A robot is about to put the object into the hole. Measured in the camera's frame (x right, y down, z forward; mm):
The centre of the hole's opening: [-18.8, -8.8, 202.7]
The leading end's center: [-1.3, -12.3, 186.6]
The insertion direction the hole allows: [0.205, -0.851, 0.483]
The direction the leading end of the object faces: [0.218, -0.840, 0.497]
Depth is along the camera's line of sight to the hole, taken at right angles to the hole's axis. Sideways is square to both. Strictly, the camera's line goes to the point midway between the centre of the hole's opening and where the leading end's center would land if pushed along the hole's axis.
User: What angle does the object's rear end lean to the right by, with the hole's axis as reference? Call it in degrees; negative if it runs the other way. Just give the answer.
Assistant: -1
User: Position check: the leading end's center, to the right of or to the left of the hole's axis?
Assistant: right
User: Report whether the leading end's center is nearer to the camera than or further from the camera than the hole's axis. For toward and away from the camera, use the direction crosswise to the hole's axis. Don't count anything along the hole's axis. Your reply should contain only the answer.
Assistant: nearer
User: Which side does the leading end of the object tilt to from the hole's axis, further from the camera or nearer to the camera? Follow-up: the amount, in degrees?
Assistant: 1° further
